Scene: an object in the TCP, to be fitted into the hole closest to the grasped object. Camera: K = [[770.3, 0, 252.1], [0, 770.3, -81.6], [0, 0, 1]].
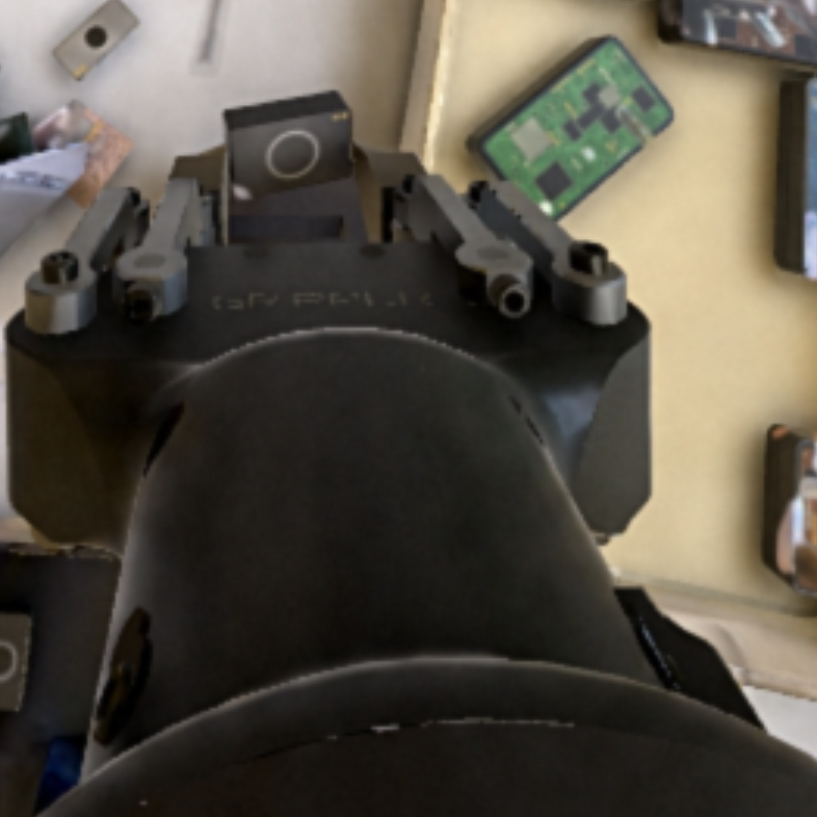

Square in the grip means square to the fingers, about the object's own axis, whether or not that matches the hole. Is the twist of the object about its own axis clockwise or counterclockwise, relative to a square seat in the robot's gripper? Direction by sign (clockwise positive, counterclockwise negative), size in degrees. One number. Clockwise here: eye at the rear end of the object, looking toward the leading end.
-14
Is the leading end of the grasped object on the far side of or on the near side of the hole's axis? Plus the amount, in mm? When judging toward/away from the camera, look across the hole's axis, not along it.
0.2 mm to the near side
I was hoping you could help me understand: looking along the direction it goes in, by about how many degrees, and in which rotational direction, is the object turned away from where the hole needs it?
10° counterclockwise
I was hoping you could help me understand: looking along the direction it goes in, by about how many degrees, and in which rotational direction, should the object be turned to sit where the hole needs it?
10° clockwise
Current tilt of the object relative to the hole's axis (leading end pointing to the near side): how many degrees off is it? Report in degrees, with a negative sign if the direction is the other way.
-8
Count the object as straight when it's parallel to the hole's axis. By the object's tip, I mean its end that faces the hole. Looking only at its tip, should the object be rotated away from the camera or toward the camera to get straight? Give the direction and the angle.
Toward the camera, 8°
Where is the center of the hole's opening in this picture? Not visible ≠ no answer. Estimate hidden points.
(285, 226)
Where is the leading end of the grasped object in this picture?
(288, 178)
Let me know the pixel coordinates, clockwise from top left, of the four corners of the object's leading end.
(226, 178), (339, 156), (352, 177), (234, 202)
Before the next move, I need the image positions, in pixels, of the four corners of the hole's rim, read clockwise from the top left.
(224, 215), (342, 215), (349, 238), (225, 237)
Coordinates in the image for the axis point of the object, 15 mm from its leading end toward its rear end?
(287, 135)
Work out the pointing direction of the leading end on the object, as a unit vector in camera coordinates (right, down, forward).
[0.05, 0.95, 0.32]
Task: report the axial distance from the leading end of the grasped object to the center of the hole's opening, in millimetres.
16.0
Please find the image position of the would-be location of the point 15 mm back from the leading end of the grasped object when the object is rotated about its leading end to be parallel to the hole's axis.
(291, 131)
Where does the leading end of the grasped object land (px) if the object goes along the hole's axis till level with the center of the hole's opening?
(286, 227)
